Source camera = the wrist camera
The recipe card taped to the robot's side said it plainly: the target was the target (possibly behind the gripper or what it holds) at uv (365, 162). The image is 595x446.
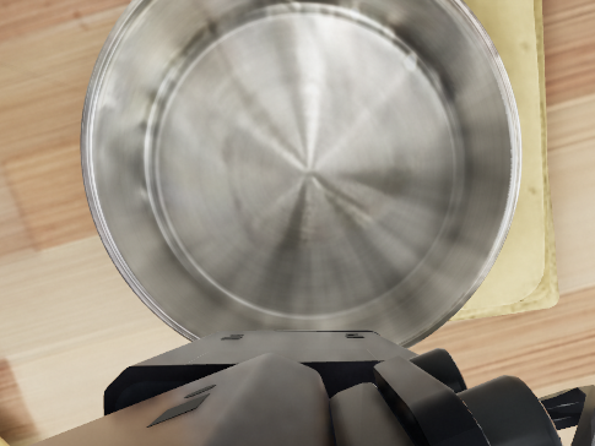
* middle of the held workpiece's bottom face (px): (310, 170)
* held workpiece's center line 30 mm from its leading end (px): (308, 162)
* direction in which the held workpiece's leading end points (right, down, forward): [-0.08, -0.15, 0.99]
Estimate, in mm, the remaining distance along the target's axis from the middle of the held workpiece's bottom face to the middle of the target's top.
Unclear when looking along the axis: probably 10 to 29 mm. A side view would settle it.
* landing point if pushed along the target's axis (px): (313, 167)
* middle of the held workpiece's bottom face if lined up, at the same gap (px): (366, 164)
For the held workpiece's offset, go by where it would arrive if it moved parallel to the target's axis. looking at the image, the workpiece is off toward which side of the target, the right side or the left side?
the left side
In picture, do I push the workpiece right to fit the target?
Yes
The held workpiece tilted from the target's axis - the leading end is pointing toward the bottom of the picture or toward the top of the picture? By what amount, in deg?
down, 6 degrees
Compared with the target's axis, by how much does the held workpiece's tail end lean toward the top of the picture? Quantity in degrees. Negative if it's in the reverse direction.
+6
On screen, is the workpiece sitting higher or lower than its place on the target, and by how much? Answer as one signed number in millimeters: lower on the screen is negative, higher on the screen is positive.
-1.6 mm
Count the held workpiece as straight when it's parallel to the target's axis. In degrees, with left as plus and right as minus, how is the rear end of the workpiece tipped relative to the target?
-4°
